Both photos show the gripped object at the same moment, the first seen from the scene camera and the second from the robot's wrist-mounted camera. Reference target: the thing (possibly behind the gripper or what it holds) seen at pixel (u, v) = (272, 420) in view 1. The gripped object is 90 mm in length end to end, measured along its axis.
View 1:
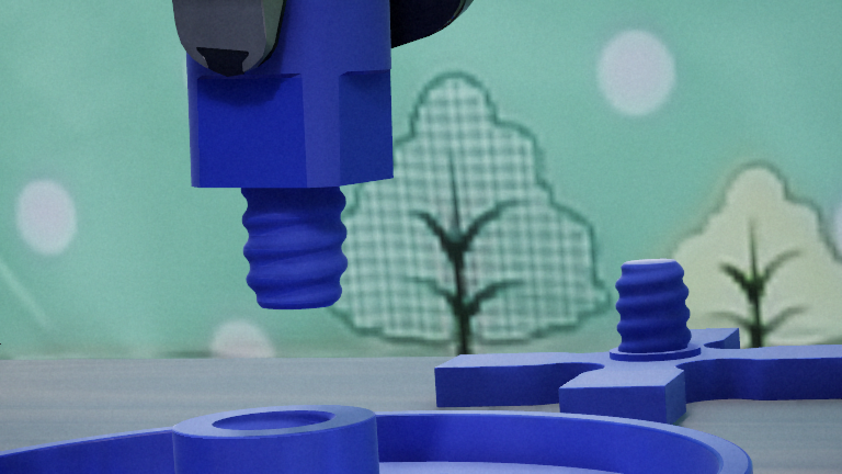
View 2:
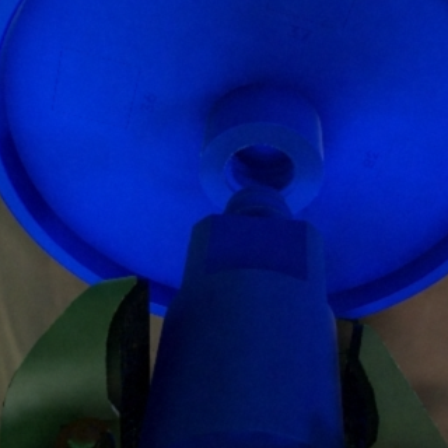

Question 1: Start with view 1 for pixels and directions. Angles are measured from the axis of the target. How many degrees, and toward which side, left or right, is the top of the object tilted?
2 degrees, right
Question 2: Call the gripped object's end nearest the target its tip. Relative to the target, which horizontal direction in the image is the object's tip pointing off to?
Left
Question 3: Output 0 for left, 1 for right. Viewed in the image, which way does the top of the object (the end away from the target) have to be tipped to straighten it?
0
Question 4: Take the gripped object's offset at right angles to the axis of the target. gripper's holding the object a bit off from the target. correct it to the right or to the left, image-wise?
to the left
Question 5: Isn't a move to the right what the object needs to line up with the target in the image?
No
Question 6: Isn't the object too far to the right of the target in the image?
Yes
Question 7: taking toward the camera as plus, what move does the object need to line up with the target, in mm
-3 mm
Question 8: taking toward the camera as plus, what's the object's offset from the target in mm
+3 mm
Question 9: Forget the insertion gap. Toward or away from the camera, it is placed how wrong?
Too much toward the camera
